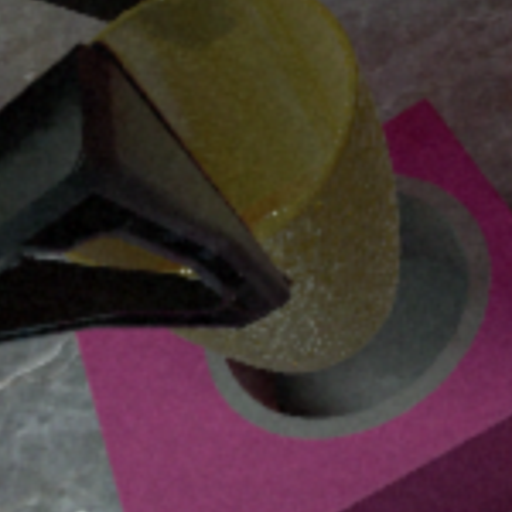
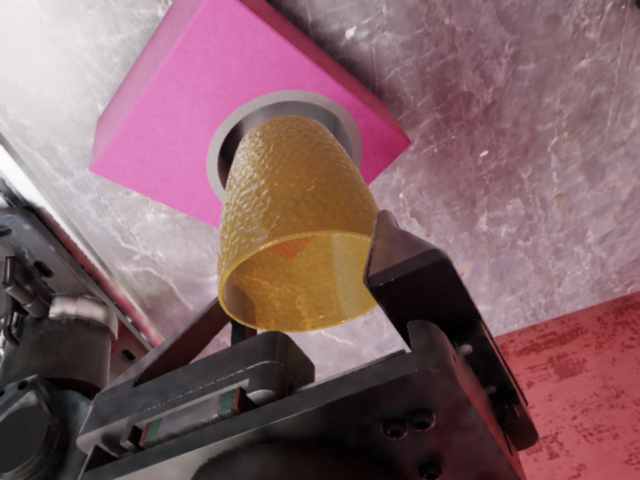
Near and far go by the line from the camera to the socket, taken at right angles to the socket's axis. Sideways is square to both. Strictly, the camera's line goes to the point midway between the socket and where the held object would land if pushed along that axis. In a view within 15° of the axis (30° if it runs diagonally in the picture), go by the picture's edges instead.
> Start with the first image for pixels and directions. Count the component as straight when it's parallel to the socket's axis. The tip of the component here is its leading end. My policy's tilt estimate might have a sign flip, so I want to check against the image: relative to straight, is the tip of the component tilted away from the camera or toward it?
The tip is tilted away from the camera.
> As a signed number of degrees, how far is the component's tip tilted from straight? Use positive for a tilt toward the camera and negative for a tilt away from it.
-8.7°
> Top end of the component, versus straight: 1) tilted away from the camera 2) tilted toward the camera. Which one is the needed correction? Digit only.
1
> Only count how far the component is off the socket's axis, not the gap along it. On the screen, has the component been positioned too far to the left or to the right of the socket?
It has been positioned too far to the left.
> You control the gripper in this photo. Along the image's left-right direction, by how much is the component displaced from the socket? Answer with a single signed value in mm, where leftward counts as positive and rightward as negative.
+5 mm
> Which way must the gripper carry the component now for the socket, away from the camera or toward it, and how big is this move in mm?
Toward the camera, 6 mm.
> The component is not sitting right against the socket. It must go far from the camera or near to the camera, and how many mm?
Near to the camera, by 6 mm.
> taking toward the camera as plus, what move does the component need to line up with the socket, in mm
+6 mm
